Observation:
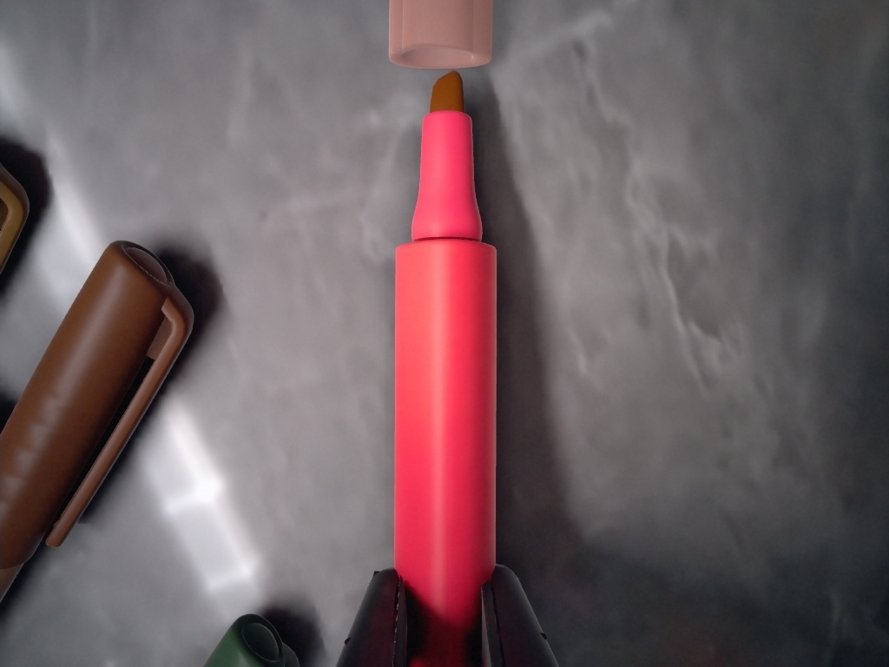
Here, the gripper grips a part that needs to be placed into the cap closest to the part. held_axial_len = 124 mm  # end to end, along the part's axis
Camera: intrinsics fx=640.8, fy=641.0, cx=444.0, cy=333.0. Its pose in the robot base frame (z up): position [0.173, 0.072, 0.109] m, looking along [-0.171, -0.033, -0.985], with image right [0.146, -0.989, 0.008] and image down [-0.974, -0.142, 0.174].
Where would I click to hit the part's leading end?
(450, 70)
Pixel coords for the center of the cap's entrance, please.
(437, 58)
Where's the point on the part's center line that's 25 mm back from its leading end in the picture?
(449, 237)
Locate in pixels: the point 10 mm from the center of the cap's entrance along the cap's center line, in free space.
(436, 127)
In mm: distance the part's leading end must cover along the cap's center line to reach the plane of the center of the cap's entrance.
1.7 mm
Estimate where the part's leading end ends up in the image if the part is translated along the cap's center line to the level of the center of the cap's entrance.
(450, 57)
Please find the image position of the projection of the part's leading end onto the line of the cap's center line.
(437, 70)
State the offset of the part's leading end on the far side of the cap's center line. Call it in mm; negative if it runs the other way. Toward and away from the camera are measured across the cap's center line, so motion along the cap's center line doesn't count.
-0.5
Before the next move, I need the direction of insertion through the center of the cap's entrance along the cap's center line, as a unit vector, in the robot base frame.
[0.99, 0.13, 0.01]
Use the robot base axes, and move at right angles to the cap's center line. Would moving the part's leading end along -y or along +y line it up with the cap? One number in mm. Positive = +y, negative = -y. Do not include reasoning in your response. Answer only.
1.9
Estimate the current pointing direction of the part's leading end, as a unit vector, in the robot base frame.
[0.98, 0.14, -0.17]
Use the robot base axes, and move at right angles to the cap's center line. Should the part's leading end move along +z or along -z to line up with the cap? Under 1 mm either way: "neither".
neither
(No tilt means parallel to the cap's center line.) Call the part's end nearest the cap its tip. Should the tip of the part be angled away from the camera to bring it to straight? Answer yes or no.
no
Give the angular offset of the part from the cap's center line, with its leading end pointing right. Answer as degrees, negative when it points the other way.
-1
